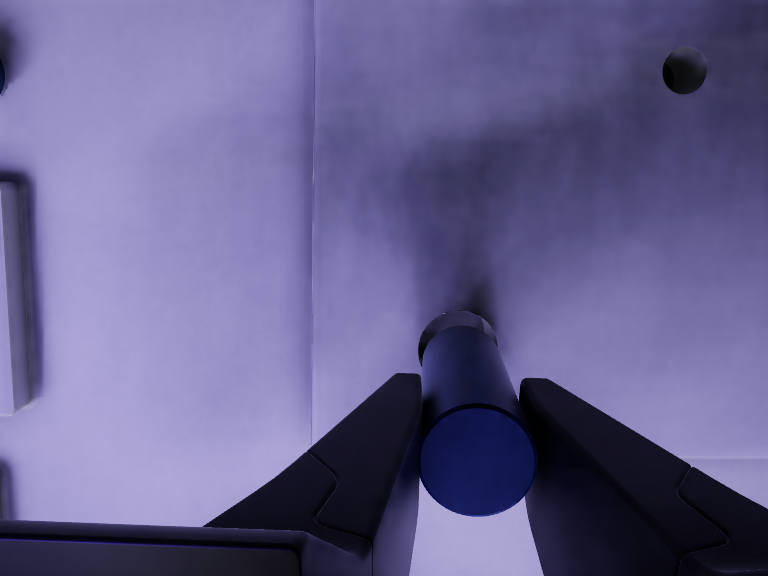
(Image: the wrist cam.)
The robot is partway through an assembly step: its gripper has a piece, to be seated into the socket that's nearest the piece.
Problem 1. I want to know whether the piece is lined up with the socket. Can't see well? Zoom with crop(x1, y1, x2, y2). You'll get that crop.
crop(370, 270, 610, 510)
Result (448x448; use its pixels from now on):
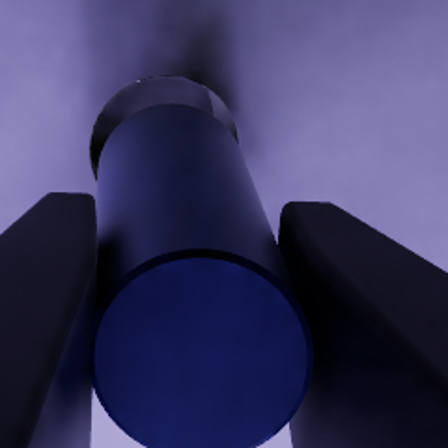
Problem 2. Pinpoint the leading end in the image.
[170, 173]
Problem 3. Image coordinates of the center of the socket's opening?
[164, 149]
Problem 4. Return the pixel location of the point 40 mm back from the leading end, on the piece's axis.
[193, 309]
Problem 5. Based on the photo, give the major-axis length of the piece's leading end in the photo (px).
147 px
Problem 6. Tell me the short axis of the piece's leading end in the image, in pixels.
141 px
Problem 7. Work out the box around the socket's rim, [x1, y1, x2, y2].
[90, 77, 237, 220]
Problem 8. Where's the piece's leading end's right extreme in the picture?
[244, 175]
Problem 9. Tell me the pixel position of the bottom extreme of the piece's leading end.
[169, 244]
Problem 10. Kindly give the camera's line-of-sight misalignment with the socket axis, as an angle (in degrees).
17°
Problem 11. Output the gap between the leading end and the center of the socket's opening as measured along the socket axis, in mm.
4.8 mm
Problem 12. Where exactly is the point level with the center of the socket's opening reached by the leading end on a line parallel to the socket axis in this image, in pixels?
[164, 162]
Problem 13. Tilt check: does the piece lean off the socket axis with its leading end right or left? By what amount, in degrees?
Right, 7°
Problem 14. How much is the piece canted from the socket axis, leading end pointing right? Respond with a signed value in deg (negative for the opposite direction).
7
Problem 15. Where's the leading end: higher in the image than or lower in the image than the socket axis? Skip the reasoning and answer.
Lower
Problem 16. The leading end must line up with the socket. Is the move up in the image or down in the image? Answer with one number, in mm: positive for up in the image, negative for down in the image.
1.6
